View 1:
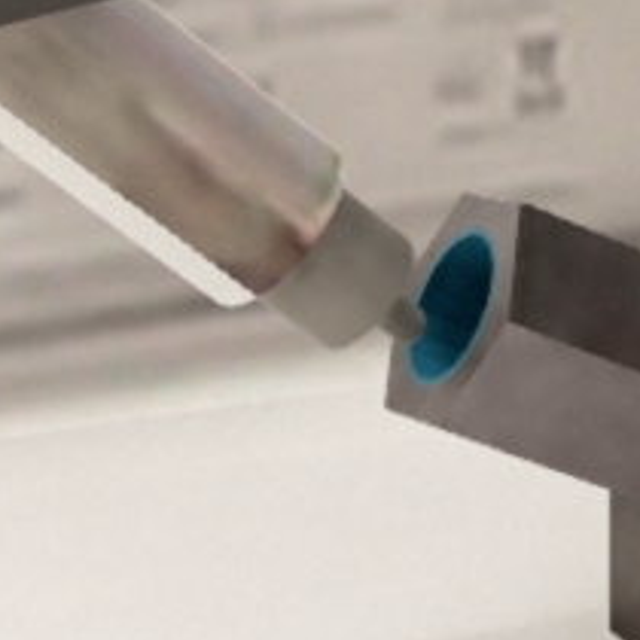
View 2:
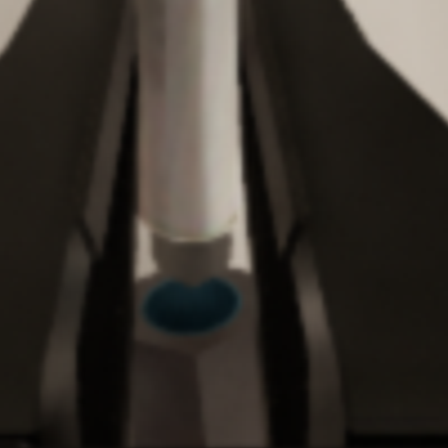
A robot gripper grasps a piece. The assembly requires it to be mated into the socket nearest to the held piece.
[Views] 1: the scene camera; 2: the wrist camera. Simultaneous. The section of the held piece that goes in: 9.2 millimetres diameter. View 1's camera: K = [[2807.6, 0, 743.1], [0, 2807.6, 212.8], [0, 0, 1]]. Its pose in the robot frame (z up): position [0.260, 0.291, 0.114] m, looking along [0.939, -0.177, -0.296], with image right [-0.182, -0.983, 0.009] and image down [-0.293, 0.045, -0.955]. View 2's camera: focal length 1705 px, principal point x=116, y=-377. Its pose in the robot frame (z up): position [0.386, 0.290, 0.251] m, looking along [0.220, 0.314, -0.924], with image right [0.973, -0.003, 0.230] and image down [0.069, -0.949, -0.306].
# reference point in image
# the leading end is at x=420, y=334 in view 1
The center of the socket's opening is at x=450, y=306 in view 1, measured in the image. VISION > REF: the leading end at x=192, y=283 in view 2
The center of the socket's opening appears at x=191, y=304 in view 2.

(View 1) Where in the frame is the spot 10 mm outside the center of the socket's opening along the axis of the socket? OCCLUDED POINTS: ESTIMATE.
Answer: x=323, y=257
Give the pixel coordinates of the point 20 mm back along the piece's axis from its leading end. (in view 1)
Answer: x=203, y=168
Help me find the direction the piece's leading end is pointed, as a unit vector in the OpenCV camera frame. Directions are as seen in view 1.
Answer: [0.65, 0.56, 0.51]
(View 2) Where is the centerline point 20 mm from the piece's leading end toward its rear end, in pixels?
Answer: x=189, y=153
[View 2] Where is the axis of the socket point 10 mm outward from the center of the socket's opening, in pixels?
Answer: x=182, y=225
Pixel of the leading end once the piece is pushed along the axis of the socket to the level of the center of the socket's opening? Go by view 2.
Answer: x=192, y=288
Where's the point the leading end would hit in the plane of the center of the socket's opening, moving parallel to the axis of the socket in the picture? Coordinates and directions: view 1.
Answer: x=427, y=337
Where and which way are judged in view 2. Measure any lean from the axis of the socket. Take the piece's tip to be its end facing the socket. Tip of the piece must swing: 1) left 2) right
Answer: 2
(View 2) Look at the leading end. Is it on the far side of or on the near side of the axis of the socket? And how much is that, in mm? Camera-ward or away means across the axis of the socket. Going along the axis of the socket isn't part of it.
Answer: 3 mm to the far side
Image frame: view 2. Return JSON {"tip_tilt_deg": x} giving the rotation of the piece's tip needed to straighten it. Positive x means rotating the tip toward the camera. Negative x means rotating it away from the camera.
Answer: {"tip_tilt_deg": 14.7}
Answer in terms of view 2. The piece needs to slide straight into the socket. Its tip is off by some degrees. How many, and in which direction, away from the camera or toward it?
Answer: 14.7 degrees, away from the camera.
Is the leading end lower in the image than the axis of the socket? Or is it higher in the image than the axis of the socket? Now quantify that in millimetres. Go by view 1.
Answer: 3 mm lower
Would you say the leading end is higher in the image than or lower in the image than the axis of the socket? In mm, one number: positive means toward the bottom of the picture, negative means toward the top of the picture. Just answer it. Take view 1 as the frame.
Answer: 3
